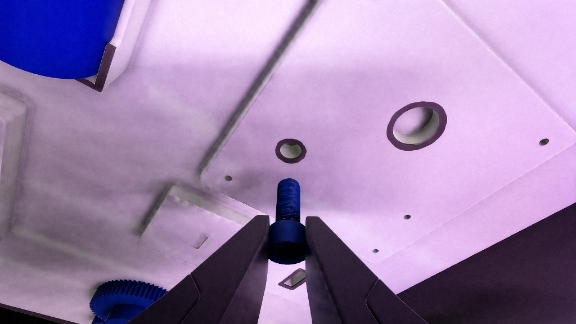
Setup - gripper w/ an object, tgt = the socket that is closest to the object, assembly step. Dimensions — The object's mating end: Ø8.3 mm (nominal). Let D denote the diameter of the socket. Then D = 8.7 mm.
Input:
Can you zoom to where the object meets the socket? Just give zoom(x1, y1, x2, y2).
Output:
zoom(230, 120, 380, 270)
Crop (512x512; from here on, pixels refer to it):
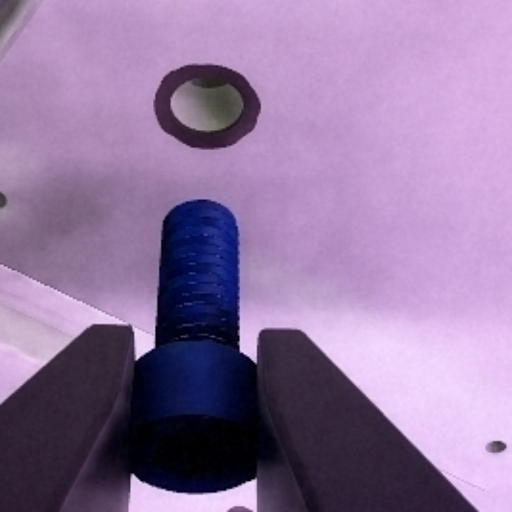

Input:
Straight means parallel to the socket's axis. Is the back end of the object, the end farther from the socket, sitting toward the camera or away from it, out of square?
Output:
Away from it

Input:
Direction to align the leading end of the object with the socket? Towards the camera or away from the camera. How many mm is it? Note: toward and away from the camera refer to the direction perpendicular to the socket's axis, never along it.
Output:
Towards, 3 mm

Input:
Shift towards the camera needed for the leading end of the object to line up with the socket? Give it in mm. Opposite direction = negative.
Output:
3

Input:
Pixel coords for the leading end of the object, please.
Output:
(200, 226)

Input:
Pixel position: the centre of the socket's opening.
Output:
(206, 107)

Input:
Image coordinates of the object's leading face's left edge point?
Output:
(161, 225)

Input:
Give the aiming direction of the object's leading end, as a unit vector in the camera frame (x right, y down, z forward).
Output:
[0.02, -0.66, 0.75]

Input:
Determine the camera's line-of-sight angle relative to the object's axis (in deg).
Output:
45.7°

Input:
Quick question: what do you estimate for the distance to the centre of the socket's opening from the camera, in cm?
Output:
12.5 cm

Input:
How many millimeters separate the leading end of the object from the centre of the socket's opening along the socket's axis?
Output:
18 mm

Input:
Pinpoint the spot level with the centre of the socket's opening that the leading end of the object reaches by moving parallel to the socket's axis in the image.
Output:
(205, 124)

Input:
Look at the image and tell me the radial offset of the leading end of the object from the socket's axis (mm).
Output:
3 mm
